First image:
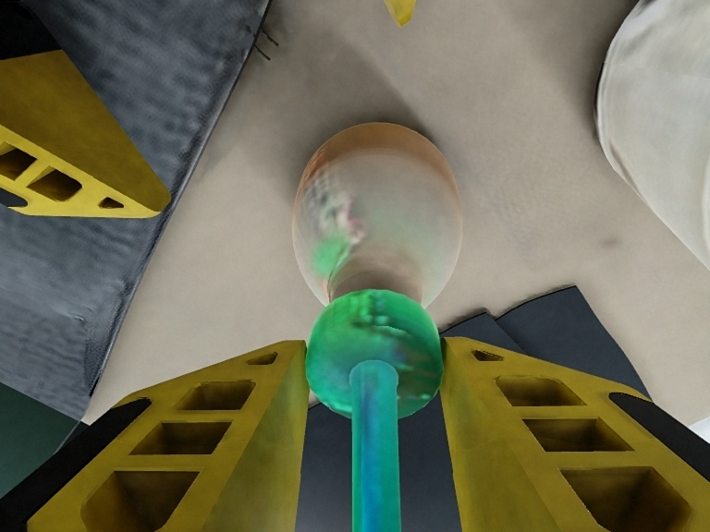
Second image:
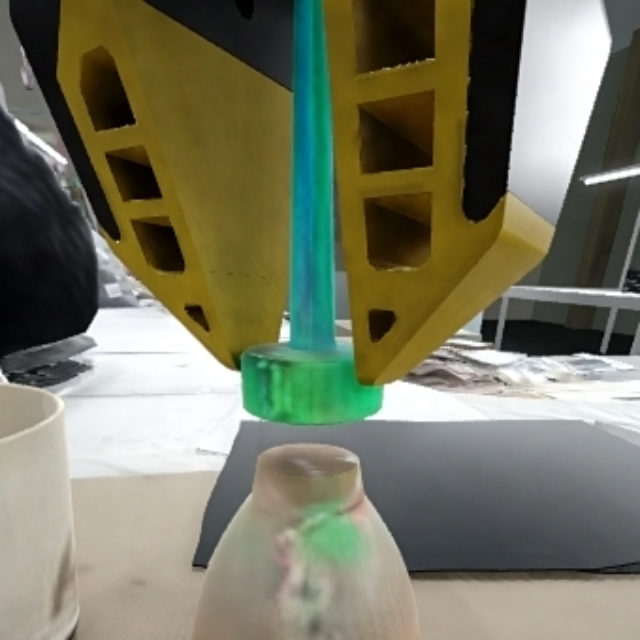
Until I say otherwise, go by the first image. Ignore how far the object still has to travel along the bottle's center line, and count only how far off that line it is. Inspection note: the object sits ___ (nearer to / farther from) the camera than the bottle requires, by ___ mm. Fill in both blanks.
Farther from, 1.6 mm
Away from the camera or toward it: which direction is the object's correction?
Toward the camera.
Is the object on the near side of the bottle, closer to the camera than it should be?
No
